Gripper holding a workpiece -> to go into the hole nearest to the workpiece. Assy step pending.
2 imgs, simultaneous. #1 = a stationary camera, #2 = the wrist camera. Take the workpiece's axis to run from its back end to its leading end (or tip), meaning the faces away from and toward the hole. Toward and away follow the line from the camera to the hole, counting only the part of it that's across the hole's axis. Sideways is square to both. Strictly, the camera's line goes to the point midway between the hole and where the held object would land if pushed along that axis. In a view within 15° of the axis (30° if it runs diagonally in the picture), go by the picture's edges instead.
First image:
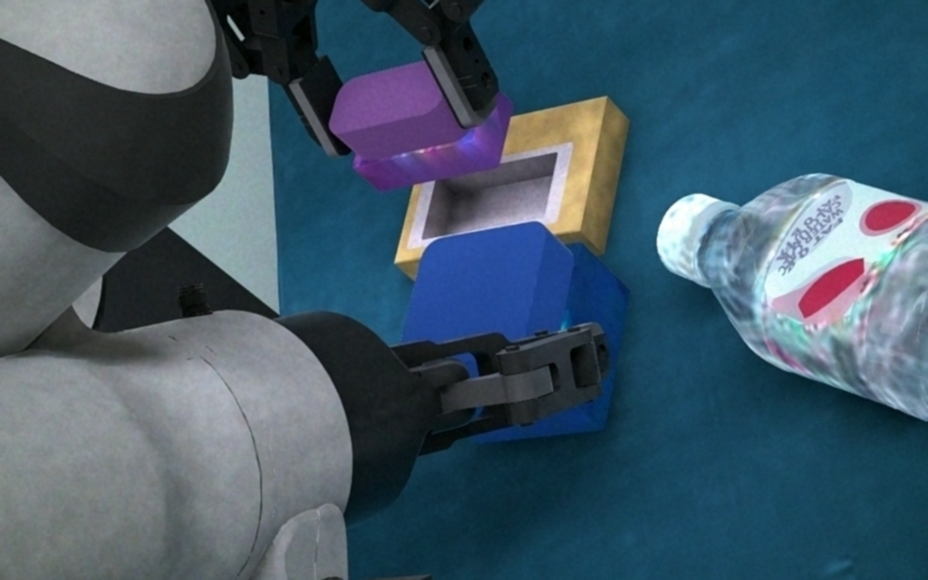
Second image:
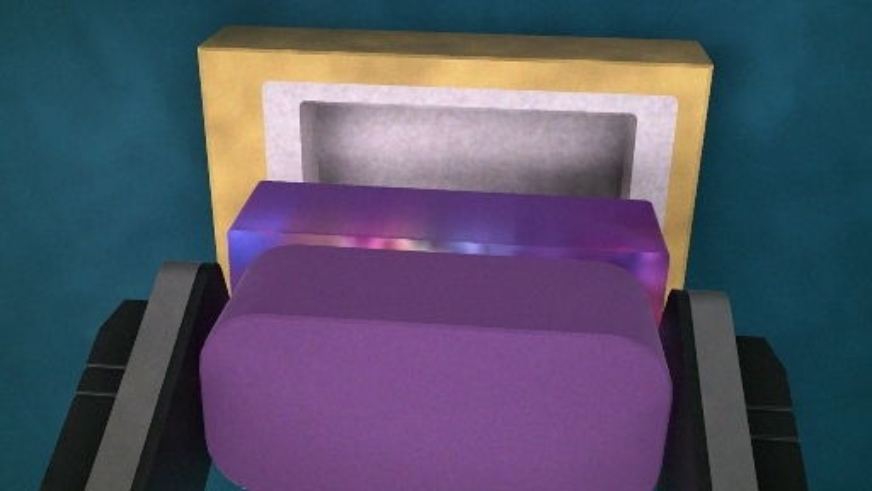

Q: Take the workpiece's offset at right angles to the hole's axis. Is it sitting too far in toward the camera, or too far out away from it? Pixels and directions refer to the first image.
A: Too far out away from it
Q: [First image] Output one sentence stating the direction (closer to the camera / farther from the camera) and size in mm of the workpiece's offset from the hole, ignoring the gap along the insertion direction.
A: The workpiece is 1.9 mm farther from the camera.
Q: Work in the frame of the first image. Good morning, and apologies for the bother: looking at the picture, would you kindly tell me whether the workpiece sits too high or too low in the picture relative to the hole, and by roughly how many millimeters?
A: Too high, by 2.1 mm
